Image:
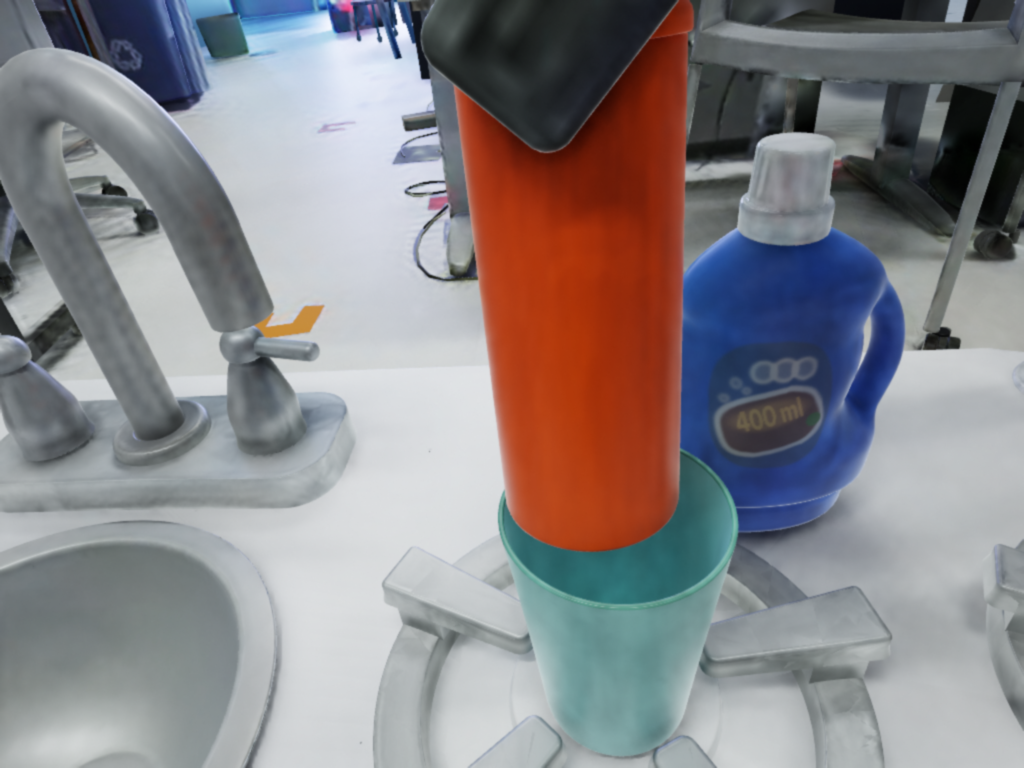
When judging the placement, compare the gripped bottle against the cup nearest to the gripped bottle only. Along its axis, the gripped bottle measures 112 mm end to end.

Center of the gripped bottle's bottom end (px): x=591, y=494
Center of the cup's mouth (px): x=614, y=508
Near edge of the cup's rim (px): x=618, y=604
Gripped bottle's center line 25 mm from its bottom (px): x=585, y=389
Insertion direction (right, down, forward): [0.09, 0.82, 0.57]
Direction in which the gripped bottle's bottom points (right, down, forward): [0.10, 0.87, 0.49]
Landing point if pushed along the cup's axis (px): x=591, y=506

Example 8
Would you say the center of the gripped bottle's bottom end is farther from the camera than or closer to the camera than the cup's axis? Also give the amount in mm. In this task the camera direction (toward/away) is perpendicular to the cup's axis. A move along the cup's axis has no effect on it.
0.5 mm farther

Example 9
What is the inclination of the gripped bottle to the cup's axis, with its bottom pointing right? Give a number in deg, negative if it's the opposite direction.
1

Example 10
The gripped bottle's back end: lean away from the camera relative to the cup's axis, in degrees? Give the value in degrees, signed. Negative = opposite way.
6
